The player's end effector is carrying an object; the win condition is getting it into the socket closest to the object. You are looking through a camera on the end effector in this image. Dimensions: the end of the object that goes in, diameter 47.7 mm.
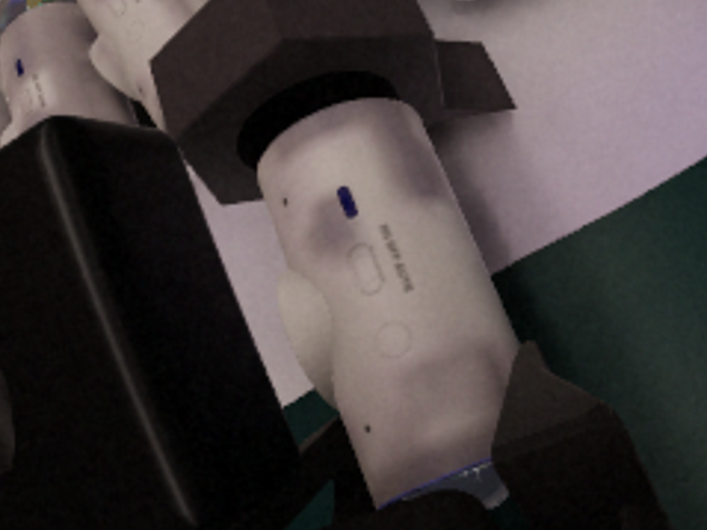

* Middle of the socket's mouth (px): (318, 126)
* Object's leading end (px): (338, 148)
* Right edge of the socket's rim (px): (398, 94)
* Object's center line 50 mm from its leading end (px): (402, 309)
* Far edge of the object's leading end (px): (352, 182)
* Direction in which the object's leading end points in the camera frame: [-0.36, -0.88, 0.30]
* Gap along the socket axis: 10.7 mm
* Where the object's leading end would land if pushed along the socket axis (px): (326, 117)
